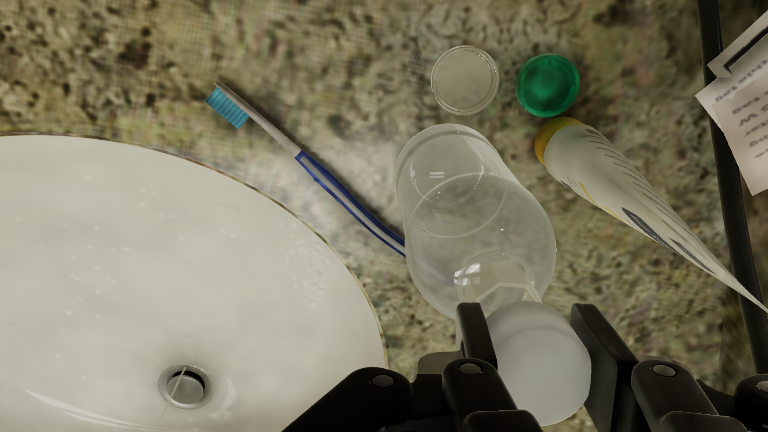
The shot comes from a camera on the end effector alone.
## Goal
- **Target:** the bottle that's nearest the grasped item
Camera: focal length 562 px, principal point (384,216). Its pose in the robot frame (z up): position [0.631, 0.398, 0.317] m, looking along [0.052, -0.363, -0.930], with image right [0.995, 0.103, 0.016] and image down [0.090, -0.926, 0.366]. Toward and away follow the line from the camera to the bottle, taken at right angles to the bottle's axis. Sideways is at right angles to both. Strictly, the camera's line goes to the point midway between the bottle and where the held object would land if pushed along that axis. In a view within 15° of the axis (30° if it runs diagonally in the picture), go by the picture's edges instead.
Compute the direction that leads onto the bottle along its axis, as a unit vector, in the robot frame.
[0.00, 0.00, -1.00]
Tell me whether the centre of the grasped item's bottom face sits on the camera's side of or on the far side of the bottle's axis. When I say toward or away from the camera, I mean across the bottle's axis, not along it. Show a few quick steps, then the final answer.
Leading end at (524,348), bottle at (507,313)
Gap along the axis ≈ 22.3 mm
Pushed straight on, it lands at (507,308)
Its miss has a component of 4.7 px towards the camera
Scale that way ≈ 2.63 px/mm
Offset = 4.7 / 2.63 = 1.8 mm
So: camera's side
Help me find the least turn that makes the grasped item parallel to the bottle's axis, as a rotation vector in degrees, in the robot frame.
[11, 4, 0]
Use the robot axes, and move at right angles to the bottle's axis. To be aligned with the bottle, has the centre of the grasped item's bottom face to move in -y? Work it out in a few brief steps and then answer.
Move right ≈ -0.6 mm, along [0.87, 0.50, 0.00]
Move away from the camera ≈ 1.8 mm, along [0.50, -0.87, 0.00]
y: -0.6 × 0.5 + 1.8 × -0.87 = -1.9 mm
So: yes
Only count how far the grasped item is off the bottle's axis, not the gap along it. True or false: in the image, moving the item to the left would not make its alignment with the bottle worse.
True
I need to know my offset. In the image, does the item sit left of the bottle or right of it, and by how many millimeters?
Right of it, 0.6 mm
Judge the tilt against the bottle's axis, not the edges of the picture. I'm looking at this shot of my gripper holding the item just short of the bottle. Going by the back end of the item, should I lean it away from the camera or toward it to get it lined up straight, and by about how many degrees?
Away from the camera, 11°
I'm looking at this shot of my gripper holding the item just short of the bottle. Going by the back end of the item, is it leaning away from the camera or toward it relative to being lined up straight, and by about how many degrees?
Toward the camera, 11°
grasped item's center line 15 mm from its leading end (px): (535,372)
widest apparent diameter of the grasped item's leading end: 102 px
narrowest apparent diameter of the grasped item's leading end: 94 px
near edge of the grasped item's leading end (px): (505,304)
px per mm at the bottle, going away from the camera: 2.6
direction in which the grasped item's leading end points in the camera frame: [0.04, -0.18, 0.98]
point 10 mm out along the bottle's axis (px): (514,330)
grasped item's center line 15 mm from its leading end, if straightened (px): (538,381)
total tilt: 11°
